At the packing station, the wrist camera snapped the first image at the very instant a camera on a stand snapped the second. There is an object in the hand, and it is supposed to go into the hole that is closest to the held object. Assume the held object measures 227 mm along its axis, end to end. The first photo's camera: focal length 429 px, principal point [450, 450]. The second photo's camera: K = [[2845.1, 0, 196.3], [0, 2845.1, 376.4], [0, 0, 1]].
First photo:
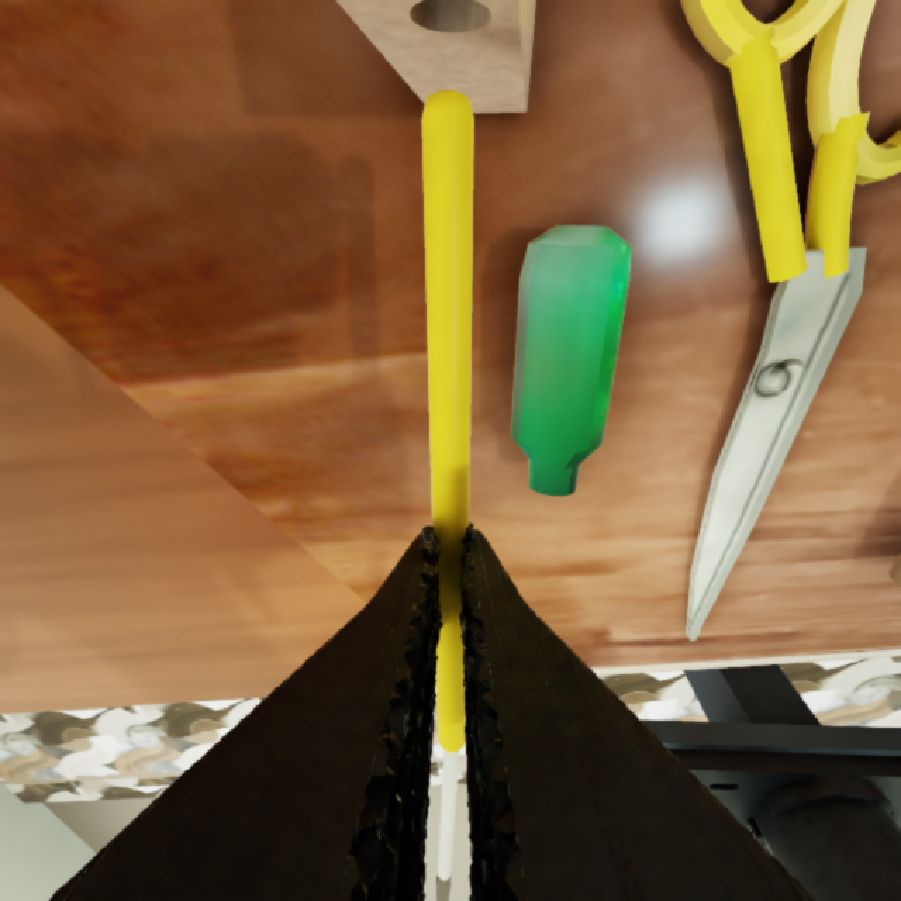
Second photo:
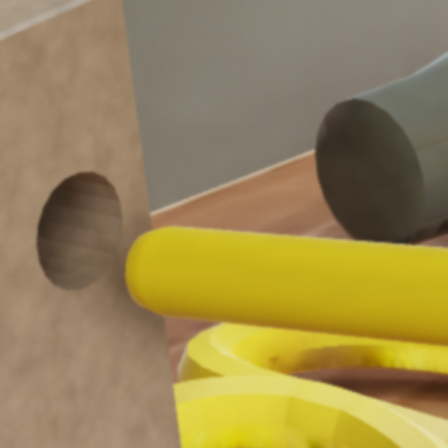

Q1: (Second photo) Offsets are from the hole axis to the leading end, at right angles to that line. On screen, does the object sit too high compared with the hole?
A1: No
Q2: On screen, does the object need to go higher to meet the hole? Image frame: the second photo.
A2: Yes
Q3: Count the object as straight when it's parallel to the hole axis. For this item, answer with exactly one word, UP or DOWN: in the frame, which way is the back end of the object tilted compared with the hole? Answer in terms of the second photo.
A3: UP
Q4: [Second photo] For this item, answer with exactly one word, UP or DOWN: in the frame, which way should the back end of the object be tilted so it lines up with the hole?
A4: DOWN
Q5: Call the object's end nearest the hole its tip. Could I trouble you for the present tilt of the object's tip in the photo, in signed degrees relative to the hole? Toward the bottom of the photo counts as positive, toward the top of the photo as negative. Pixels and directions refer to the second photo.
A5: +5°
